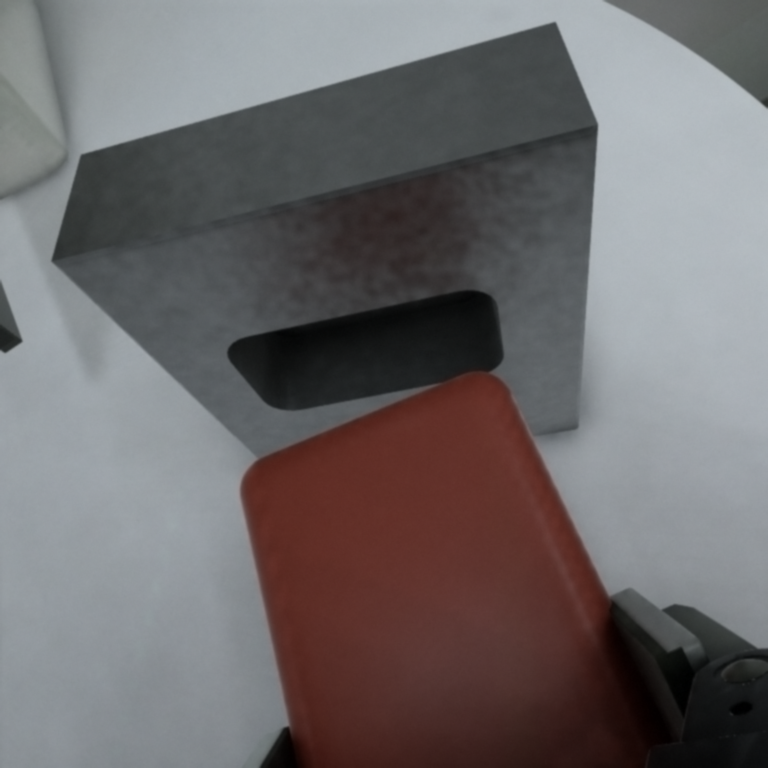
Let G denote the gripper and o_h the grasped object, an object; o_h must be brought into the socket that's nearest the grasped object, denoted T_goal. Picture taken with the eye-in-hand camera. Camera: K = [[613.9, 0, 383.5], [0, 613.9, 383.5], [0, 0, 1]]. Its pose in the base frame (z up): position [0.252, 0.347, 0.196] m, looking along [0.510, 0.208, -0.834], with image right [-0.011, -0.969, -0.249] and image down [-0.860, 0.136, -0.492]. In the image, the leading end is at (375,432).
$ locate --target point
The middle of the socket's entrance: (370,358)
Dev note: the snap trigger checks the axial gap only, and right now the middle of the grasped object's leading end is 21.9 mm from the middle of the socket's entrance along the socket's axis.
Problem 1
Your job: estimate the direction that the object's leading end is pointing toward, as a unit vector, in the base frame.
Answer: [0.95, 0.28, 0.10]
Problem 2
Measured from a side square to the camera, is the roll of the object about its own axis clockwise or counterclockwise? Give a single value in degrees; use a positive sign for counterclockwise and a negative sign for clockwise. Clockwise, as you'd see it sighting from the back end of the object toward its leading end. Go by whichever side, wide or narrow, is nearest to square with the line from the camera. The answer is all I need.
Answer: 8
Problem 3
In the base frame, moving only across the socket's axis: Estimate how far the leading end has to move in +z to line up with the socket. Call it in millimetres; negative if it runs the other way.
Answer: 0
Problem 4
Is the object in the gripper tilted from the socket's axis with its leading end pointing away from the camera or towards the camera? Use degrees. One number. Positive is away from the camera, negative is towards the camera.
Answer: -3
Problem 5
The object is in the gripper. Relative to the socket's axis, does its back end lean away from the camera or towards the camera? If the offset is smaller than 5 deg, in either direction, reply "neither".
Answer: neither
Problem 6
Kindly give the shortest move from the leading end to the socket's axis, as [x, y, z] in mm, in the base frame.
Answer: [0.0, -0.1, -0.1]
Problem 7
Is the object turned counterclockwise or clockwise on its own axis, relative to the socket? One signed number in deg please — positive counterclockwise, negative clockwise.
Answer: 1
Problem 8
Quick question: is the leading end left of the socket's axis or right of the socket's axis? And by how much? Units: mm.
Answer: 0 mm
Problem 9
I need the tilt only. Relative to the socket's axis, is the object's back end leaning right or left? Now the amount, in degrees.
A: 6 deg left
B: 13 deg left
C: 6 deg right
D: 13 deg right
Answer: D
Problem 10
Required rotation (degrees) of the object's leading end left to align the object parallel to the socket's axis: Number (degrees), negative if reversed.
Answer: -13
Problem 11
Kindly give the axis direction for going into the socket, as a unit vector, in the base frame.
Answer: [1.00, 0.07, 0.00]
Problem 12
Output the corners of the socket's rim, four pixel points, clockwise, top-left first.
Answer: (214,343), (494,283), (506,370), (275,414)
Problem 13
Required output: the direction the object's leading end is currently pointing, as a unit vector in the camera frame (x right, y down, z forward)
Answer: [-0.31, -0.83, 0.46]
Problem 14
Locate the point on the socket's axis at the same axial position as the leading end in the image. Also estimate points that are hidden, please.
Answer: (375,432)
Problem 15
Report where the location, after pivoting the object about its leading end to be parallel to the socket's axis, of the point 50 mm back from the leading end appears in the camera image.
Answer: (392,655)
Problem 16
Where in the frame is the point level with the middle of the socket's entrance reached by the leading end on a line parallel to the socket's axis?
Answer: (369,357)
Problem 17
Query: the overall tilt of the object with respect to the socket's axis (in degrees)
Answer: 14 deg
